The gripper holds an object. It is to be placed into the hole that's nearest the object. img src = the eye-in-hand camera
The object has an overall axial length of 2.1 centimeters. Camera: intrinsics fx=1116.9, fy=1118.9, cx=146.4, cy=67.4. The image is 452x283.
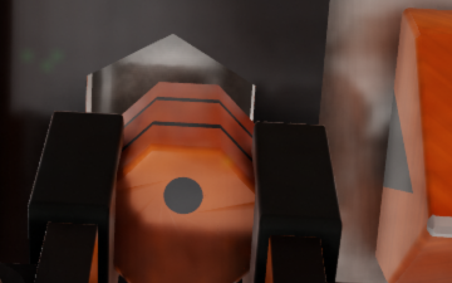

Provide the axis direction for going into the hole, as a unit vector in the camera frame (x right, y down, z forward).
[0.06, -0.27, 0.96]
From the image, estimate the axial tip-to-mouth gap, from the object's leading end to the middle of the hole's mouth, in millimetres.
1.0 mm
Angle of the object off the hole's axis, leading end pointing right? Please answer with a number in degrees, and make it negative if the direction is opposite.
-1
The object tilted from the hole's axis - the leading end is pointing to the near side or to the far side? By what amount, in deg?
0°
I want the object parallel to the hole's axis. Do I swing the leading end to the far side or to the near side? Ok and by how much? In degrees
0°
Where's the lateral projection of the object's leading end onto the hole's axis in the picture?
x=168, y=130
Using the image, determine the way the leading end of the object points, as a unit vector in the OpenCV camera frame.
[0.05, -0.26, 0.96]
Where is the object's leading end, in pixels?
x=185, y=149
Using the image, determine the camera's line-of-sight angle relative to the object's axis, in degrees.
19°
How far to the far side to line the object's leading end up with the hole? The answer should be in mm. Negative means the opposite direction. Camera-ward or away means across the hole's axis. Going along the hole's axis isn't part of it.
-1.9
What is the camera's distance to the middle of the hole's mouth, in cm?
12.0 cm
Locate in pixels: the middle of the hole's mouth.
x=168, y=127
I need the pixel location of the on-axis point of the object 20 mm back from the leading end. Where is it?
x=181, y=222
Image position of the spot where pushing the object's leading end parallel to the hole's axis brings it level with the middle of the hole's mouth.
x=185, y=145
